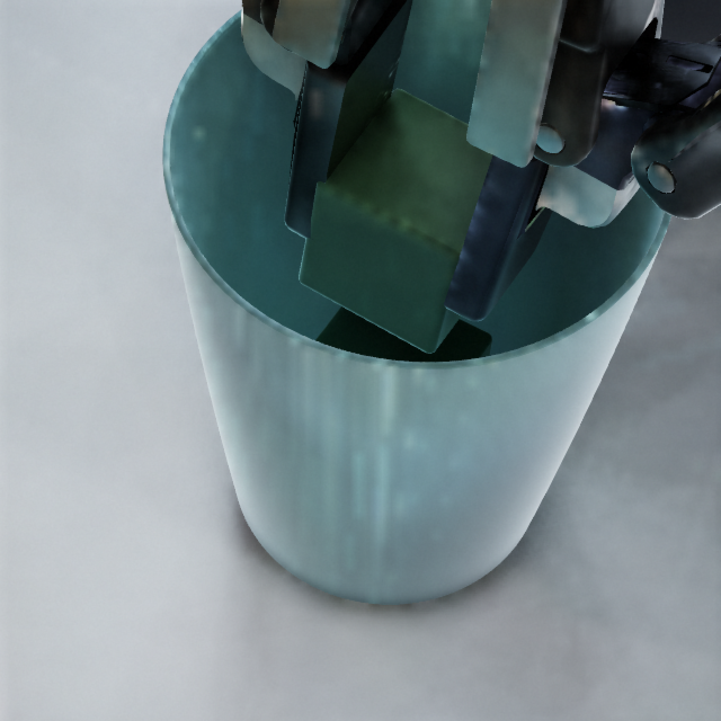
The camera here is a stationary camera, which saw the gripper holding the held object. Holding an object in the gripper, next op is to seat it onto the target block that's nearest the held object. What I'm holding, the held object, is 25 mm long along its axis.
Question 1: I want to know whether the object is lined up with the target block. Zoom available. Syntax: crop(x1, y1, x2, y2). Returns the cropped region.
crop(110, 60, 520, 470)
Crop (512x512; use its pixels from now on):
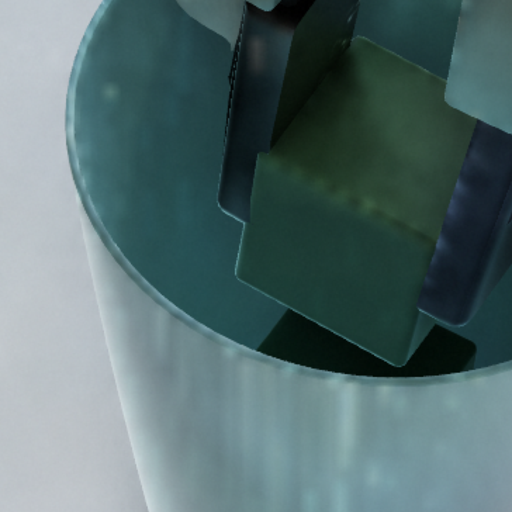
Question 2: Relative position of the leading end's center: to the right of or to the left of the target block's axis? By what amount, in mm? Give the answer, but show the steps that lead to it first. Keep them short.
Leading end at (363, 264), target block at (353, 364)
Gap along the axis ≈ 17.4 mm
Pushed straight on, it lands at (355, 344)
Its miss has a component of 0.2 px right
Scale that way ≈ 7.43 px/mm
Offset = 0.2 / 7.43 = 0.0 mm
So: 0.0 mm
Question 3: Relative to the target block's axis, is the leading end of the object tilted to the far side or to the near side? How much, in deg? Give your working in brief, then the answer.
If it were straight, the object would be seen about 39° from end-on
It's seen about 40° from end-on
Its top leans 40 - 39 = 1° to the far side, so its leading end points to the near side
So: Near side, 1°
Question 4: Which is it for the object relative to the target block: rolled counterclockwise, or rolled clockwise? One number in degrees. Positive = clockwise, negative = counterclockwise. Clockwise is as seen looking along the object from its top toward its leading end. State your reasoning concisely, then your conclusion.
Across its leading end, its midline runs from (280, 218) to (447, 310)
Matched to the target block, that would run from (280, 219) to (447, 310)
So it's rolled about 0°
So: 0
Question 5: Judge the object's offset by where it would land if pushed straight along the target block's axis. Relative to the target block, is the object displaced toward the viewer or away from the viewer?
Away from the viewer
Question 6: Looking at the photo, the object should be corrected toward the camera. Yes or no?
Yes
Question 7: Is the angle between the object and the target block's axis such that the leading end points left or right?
Left
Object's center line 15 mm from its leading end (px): (381, 189)
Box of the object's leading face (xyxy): [230, 160, 493, 373]
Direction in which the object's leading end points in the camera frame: [-0.14, 0.59, 0.79]
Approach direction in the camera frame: [-0.05, 0.59, 0.80]
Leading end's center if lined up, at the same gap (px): (361, 284)
